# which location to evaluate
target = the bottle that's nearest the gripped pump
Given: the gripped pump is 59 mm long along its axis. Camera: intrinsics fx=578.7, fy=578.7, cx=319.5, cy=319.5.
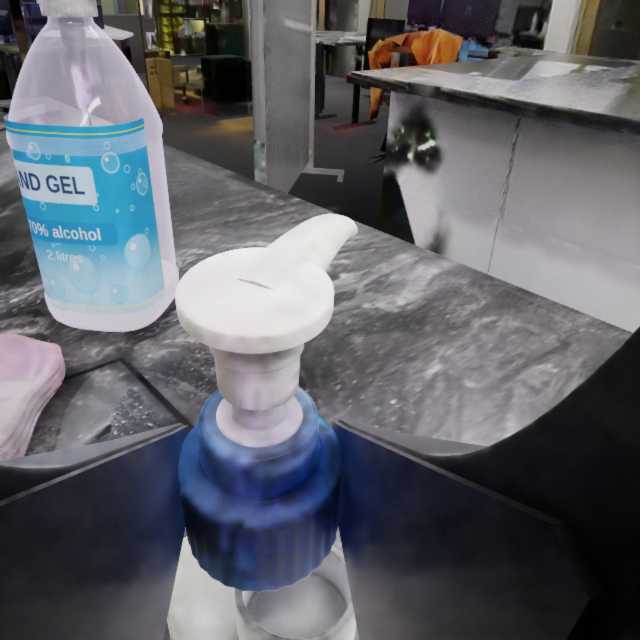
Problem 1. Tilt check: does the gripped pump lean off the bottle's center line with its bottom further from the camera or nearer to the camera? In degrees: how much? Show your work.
If it were straight, the gripped pump would be seen about 41° from end-on
It's seen about 34° from end-on
Its rear end leans 41 - 34 = 7° nearer to the camera, so its bottom points further from the camera
So: 7° further

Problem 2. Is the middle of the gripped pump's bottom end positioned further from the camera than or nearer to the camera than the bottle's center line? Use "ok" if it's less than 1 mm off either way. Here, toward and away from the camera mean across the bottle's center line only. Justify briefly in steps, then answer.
Bottom at (263, 522), bottle at (297, 584)
Gap along the axis ≈ 15.9 mm
Pushed straight on, it lands at (265, 572)
Its miss has a component of 13.3 px further from the camera
Scale that way ≈ 4.11 px/mm
Offset = 13.3 / 4.11 = 3.2 mm
So: further

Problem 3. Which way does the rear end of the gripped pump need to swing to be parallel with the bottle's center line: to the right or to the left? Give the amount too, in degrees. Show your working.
Bottom at (263, 522)
50 mm back along its center line: (257, 327)
If it were straight, that would be at (257, 306)
The difference has a component of 1.6 px to the right
At about 6.44 px/mm, that's 1.6 / 6.44 = 0.2 mm
Its rear end leans asin(0.2 / 50) = 0° that way
So: 0°

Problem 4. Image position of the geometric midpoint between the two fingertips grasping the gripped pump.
(257, 439)

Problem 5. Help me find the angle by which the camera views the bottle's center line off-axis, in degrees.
35

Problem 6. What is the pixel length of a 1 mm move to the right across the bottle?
4.7

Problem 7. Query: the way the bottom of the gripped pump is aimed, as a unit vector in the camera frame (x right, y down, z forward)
[-0.04, 0.80, 0.60]
